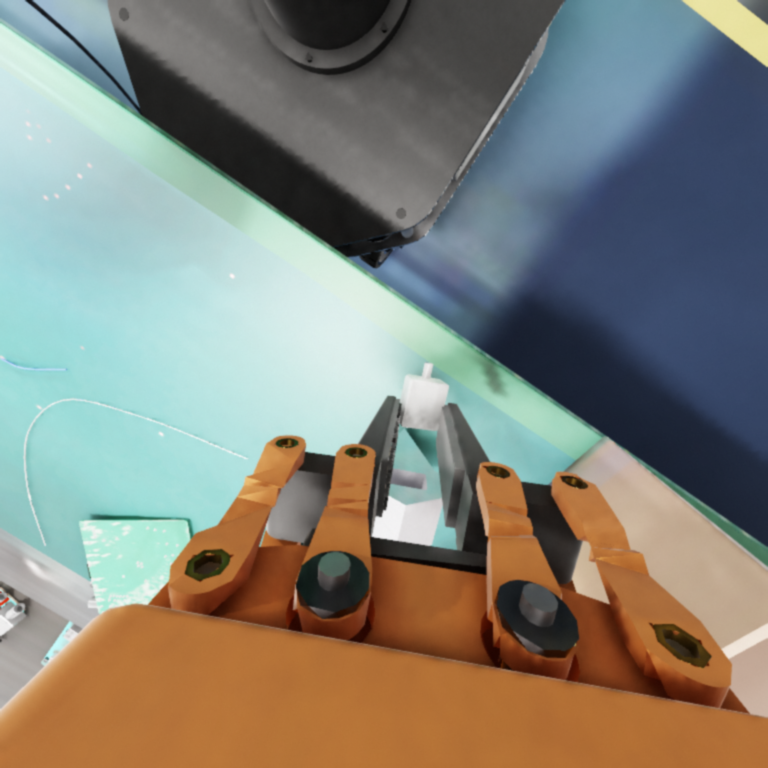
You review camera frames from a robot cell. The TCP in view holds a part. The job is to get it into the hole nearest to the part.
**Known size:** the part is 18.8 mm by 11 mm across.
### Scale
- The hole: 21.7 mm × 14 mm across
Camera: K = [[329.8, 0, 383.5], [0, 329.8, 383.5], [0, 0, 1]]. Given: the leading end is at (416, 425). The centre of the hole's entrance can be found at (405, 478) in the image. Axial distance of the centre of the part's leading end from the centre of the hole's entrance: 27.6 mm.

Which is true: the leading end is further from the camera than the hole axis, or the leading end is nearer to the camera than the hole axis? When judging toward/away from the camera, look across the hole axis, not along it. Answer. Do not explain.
Further
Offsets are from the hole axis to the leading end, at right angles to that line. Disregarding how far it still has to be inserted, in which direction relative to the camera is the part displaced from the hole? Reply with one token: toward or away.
away
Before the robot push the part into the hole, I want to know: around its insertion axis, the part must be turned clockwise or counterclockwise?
Clockwise
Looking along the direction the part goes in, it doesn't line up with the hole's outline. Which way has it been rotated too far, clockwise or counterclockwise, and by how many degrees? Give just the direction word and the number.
counterclockwise 12.7
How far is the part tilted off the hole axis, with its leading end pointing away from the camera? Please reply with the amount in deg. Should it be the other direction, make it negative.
-4.9
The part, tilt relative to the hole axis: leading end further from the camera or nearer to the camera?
Nearer
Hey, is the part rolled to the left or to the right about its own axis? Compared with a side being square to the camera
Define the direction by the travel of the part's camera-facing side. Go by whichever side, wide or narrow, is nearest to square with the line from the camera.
Right
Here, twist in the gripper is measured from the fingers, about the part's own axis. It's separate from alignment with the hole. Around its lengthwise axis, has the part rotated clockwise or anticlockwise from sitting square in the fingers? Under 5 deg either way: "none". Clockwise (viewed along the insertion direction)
Anticlockwise
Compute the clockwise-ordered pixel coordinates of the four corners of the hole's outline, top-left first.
(384, 466), (425, 474), (427, 490), (382, 482)
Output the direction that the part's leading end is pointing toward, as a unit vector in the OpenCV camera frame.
[-0.20, 0.96, 0.22]
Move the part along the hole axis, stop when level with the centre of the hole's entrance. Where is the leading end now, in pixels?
(405, 474)
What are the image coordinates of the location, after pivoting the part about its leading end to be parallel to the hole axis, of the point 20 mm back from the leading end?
(425, 386)
